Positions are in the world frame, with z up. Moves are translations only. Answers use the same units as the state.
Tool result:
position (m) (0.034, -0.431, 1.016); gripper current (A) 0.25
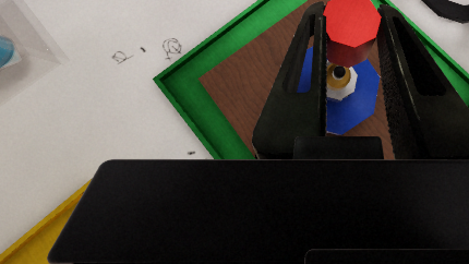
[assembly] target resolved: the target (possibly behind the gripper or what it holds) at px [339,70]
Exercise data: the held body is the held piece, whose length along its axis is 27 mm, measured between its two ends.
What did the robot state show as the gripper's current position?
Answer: (0.034, -0.431, 1.016)
